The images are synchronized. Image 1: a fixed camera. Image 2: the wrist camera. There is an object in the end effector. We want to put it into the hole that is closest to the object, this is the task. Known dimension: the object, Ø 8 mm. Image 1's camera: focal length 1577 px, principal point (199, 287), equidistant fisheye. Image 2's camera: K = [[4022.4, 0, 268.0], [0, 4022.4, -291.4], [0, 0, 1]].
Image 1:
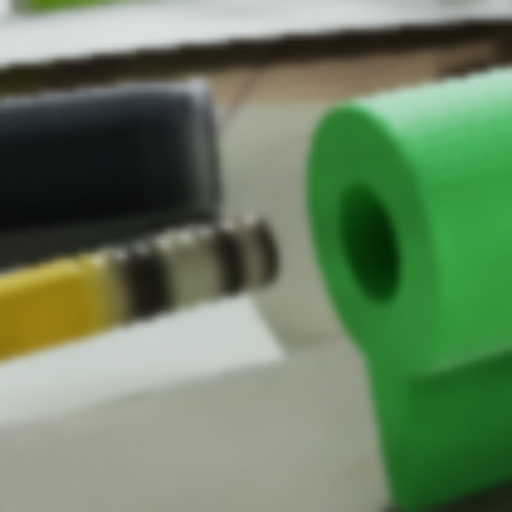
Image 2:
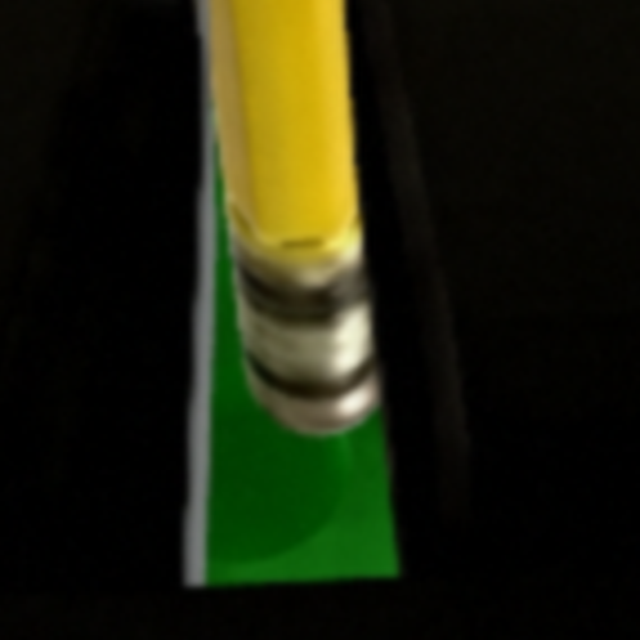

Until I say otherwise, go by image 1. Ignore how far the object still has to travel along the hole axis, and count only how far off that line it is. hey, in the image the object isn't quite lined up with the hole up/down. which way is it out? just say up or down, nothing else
up

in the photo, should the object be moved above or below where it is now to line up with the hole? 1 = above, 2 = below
2

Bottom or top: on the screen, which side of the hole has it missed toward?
top

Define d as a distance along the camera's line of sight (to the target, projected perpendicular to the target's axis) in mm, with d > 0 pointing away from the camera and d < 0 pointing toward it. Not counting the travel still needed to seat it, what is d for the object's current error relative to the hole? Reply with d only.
4.5

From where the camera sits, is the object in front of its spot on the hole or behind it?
behind
